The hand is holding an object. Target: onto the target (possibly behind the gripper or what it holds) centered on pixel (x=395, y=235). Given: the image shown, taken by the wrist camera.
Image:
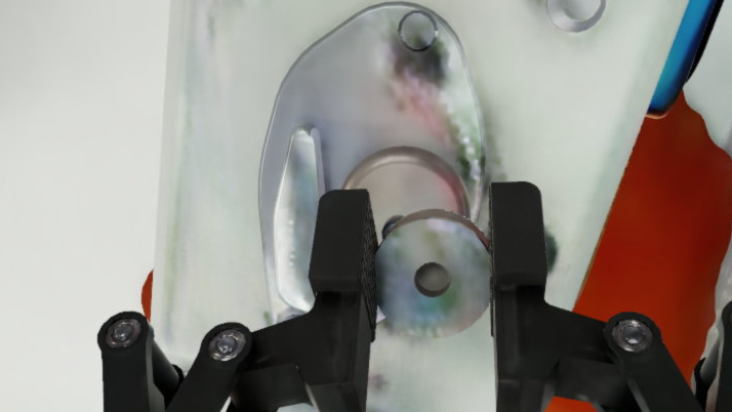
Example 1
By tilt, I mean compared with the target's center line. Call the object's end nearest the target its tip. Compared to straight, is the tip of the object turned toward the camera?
No
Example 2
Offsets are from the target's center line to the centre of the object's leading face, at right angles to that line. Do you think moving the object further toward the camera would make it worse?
No
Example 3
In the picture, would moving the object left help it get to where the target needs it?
Yes
